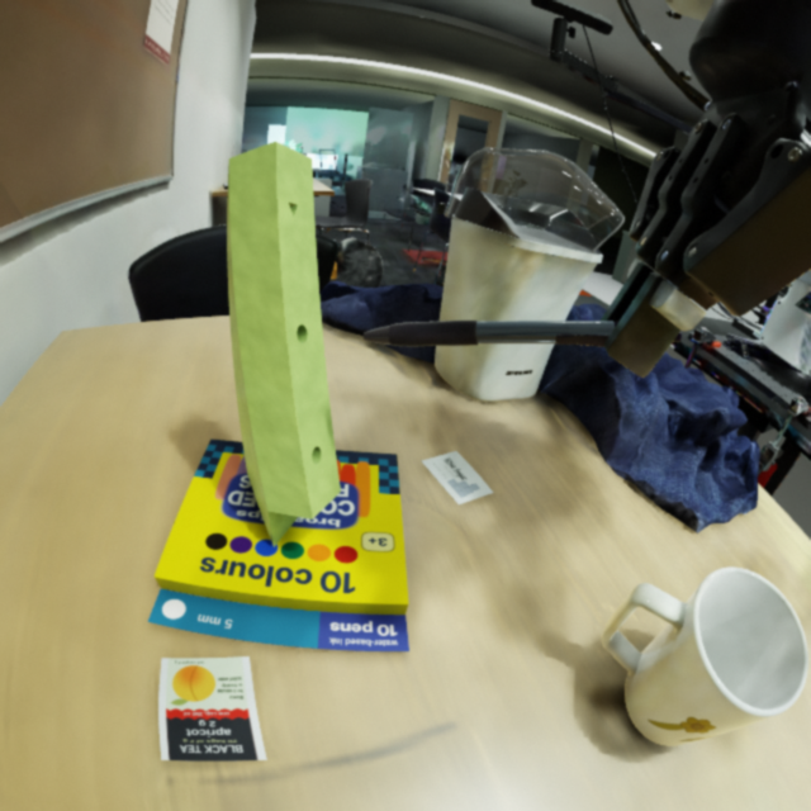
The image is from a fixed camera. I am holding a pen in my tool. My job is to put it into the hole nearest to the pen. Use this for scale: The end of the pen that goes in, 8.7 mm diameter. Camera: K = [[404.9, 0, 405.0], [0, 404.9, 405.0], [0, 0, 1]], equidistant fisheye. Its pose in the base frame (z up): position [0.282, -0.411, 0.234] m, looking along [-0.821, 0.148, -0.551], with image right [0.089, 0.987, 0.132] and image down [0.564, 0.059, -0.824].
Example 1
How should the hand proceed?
Shift the pen 3 mm up in the image and 1 mm towards the camera. Then push it straight in.
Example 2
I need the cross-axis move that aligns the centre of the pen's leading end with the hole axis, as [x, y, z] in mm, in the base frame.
[-0.5, -0.7, 2.8]
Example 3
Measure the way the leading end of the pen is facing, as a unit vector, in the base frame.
[-0.36, -0.89, -0.28]
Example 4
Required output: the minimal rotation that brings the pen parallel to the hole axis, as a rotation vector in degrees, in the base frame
[0, 0, 0]
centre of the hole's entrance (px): [302, 334]
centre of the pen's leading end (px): [364, 336]
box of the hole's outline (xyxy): [297, 324, 307, 343]
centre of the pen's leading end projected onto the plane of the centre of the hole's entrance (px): [303, 339]
